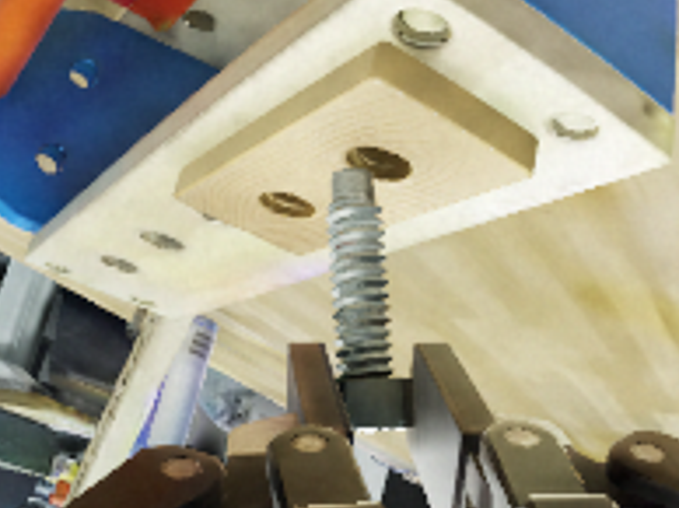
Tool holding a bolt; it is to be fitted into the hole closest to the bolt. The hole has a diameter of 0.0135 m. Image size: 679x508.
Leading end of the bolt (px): (351, 172)
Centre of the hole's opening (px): (378, 164)
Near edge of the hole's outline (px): (383, 149)
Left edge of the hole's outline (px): (346, 156)
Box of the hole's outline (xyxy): [346, 147, 412, 181]
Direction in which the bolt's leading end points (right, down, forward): [-0.04, -0.99, 0.10]
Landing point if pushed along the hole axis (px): (355, 156)

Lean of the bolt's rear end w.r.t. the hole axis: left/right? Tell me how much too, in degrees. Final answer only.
18° right

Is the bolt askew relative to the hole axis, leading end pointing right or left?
Left

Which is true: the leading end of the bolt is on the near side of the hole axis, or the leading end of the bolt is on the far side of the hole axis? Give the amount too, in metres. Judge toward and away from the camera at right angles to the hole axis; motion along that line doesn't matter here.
0.0009 m to the near side

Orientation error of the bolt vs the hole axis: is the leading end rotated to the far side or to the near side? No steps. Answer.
Near side

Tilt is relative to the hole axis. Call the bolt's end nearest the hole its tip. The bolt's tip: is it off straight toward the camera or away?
Toward, by 8°.
